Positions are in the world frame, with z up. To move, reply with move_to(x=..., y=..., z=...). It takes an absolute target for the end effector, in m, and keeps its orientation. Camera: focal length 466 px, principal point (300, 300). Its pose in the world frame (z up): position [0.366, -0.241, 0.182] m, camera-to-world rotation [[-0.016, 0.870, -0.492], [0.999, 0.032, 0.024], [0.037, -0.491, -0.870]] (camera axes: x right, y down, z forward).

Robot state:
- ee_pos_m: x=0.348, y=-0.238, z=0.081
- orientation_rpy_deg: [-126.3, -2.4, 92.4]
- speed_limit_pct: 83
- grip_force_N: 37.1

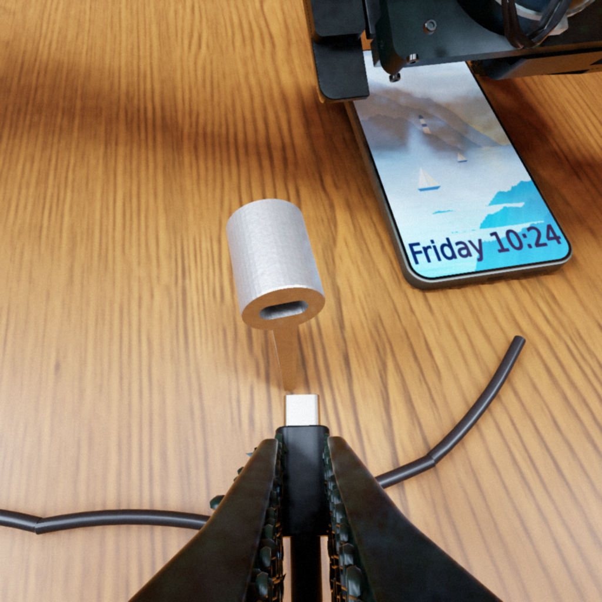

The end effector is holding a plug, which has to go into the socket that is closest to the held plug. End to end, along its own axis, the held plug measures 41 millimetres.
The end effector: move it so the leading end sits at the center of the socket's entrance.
move_to(x=0.326, y=-0.243, z=0.081)
